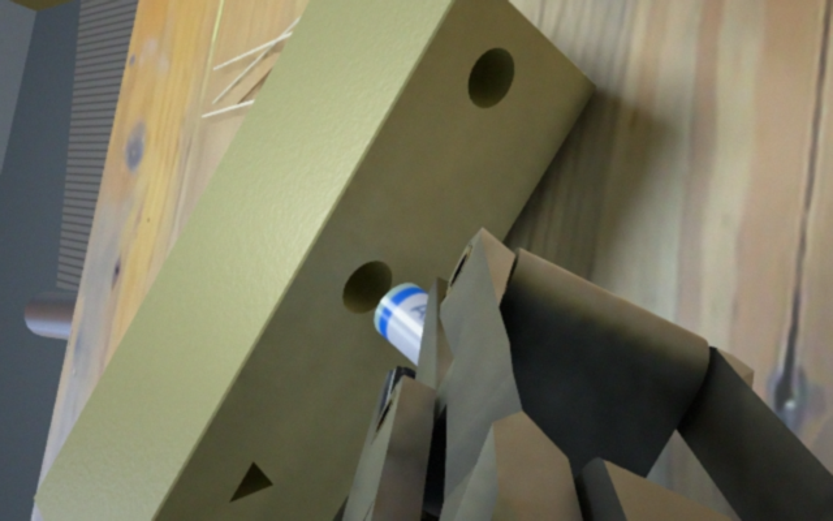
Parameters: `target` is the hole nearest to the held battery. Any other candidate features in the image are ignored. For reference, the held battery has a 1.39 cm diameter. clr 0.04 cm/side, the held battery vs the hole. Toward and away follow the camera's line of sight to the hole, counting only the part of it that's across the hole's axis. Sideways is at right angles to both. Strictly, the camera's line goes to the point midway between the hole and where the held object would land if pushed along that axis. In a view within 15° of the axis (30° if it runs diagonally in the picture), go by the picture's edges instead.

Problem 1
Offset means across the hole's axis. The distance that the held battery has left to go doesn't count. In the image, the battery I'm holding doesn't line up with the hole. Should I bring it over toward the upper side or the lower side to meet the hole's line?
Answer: lower
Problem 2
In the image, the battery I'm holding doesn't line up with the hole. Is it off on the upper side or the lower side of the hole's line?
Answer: upper
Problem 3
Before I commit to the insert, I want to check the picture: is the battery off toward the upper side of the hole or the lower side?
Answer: It's off toward the upper side in the picture.
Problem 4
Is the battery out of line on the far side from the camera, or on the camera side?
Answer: On the camera side, 3.2 mm.
